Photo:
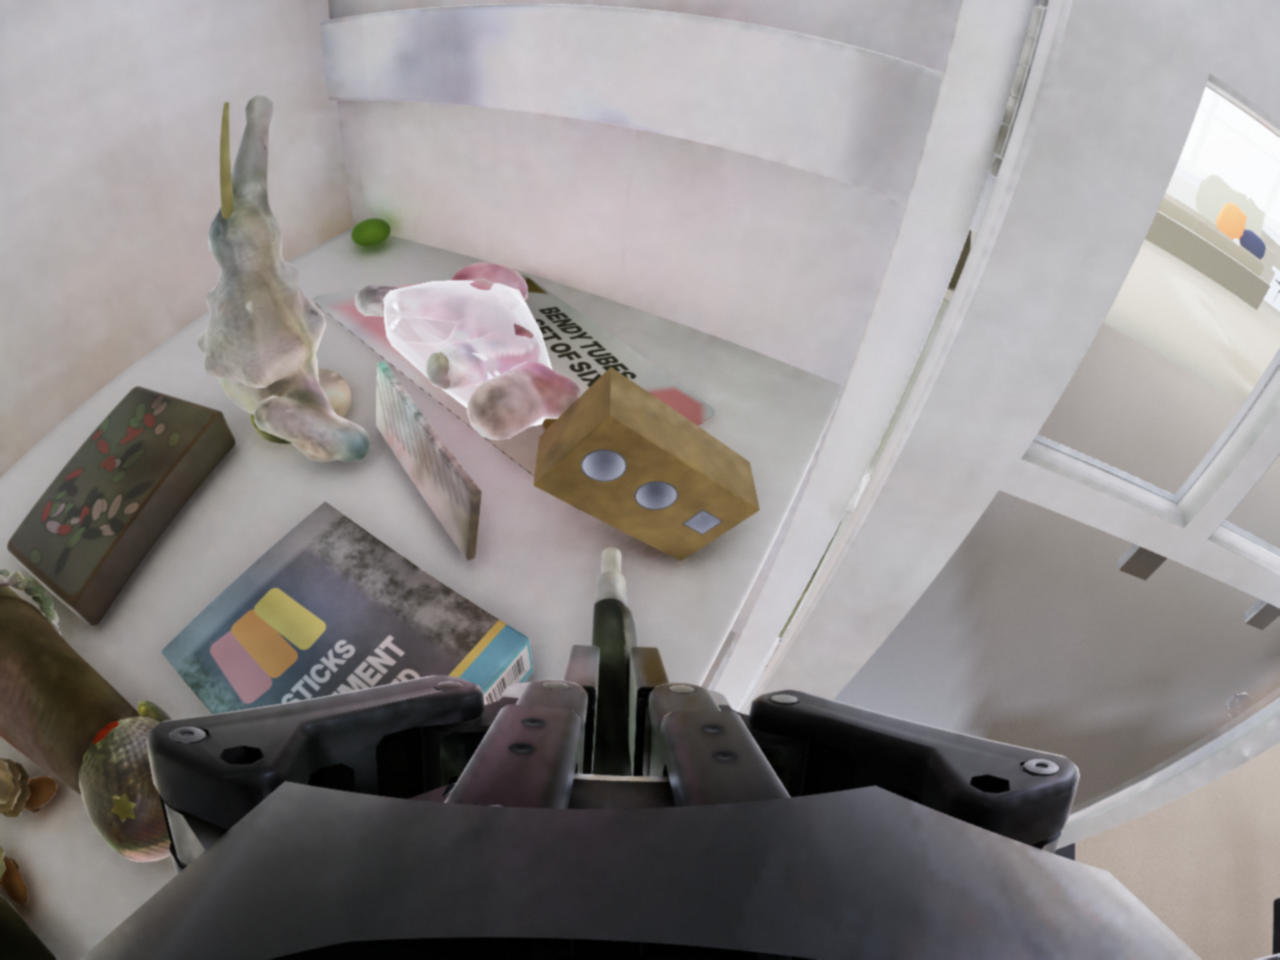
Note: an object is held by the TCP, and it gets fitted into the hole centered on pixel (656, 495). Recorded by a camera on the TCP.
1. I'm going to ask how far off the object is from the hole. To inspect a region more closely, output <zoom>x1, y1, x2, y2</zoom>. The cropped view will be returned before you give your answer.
<zoom>520, 440, 720, 640</zoom>
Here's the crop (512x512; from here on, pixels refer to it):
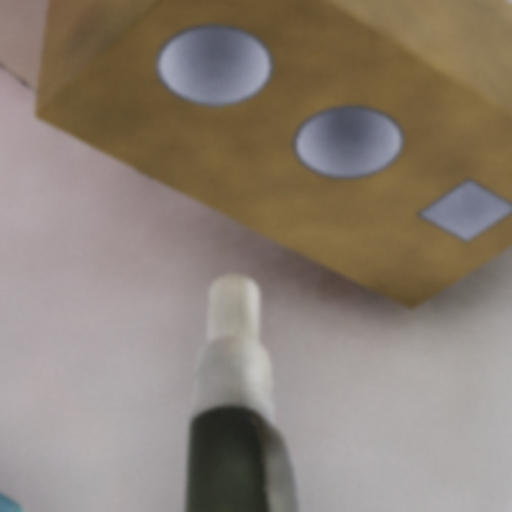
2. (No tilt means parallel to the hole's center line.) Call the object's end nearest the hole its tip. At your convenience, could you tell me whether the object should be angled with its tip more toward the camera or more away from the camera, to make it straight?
Toward
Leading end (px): (234, 290)
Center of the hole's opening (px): (348, 143)
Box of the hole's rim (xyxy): [297, 108, 400, 176]
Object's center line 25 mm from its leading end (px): (233, 452)
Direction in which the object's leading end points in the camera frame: [-0.03, -0.64, 0.77]
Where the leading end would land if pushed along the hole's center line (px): (234, 146)
